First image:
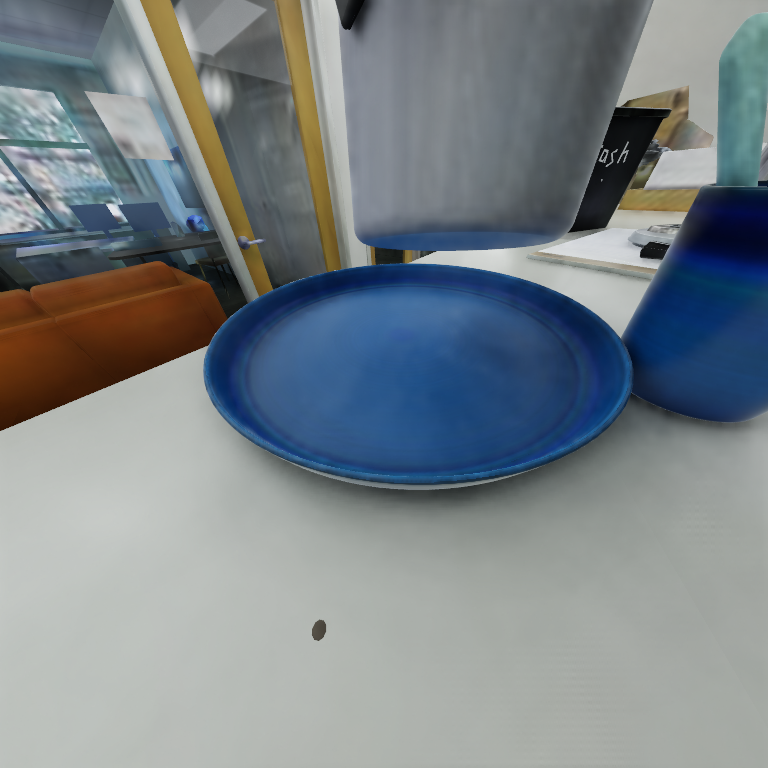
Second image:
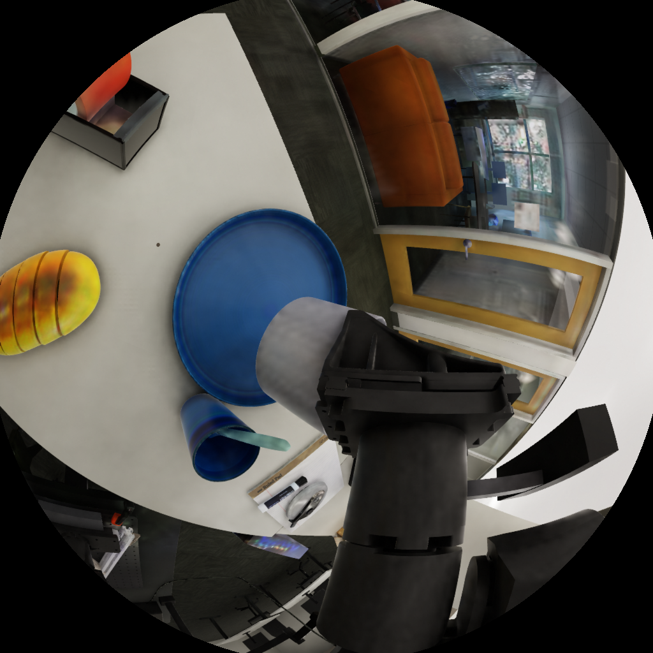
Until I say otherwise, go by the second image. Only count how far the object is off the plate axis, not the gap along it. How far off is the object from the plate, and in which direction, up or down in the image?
28 mm down
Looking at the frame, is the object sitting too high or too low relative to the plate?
Too low
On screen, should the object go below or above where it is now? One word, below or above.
above
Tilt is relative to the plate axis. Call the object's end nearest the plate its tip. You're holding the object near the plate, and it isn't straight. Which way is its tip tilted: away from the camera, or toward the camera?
toward
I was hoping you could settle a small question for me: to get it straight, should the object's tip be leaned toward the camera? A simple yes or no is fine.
No
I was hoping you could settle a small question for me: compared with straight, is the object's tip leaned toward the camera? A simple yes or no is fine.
Yes
